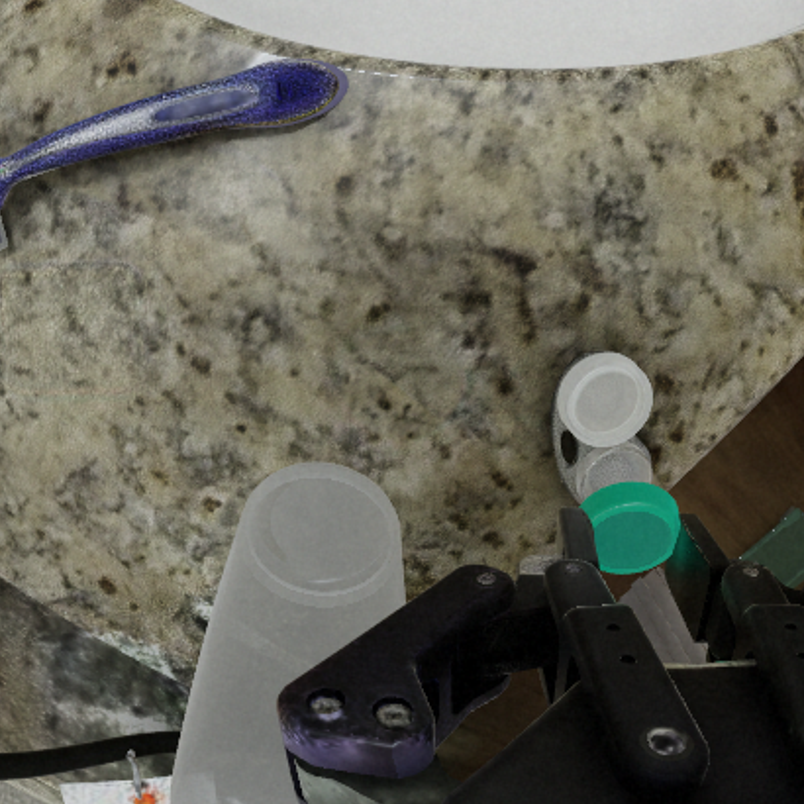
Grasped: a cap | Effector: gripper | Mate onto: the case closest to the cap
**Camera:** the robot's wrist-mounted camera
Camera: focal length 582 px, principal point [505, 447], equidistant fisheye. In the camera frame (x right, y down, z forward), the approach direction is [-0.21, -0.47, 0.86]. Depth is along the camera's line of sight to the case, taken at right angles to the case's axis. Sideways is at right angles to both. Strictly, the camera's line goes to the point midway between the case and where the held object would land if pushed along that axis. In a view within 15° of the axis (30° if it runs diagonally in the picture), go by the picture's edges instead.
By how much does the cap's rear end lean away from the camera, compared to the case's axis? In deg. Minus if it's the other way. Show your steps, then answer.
Leading end at [626, 520]
10 mm back along its center line: [630, 545]
If it were straight, that would be at [639, 540]
The difference has a component of 0.1 px away from the camera
At about 2.49 px/mm, that's 0.1 / 2.49 = 0.0 mm
Its rear end leans asin(0.0 / 10) = 0° that way
=> 0

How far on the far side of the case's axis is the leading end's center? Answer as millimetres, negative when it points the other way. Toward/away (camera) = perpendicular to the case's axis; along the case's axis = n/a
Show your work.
Leading end at [626, 520], case at [617, 482]
Gap along the axis ≈ 34.3 mm
Pushed straight on, it lands at [589, 463]
Its miss has a component of 31.6 px towards the camera
Scale that way ≈ 2.28 px/mm
Offset = 31.6 / 2.28 = 13.9 mm
=> -13.9

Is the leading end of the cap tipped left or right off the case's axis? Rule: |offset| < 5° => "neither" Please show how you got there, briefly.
Leading end at [626, 520]
10 mm back along its center line: [630, 545]
If it were straight, that would be at [639, 540]
The difference has a component of 10.4 px left
At about 3.56 px/mm, that's 10.4 / 3.56 = 2.9 mm
Its rear end leans asin(2.9 / 10) = 17° that way, so its leading end points right
=> right

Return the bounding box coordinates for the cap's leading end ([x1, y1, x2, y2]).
[573, 480, 678, 555]
